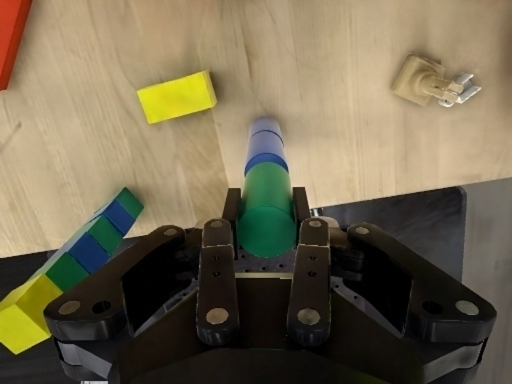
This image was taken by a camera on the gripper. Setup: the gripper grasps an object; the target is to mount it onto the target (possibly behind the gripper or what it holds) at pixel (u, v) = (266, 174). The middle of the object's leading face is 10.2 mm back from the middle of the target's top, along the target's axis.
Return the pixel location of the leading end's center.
(267, 183)
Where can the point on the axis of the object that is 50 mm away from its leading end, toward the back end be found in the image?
(266, 222)
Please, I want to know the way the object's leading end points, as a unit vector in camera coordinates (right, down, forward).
[0.04, -0.42, 0.91]
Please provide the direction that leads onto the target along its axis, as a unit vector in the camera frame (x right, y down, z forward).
[0.01, -0.39, 0.92]
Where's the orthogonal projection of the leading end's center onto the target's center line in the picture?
(266, 179)
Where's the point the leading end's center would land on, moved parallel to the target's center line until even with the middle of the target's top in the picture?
(267, 177)
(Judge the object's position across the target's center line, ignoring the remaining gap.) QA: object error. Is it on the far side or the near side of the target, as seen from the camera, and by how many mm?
Far side, 2.4 mm
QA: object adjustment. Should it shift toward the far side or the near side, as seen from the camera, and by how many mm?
Near side, 2.4 mm
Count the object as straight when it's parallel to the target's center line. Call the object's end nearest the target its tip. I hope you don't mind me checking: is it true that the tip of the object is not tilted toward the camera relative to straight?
No
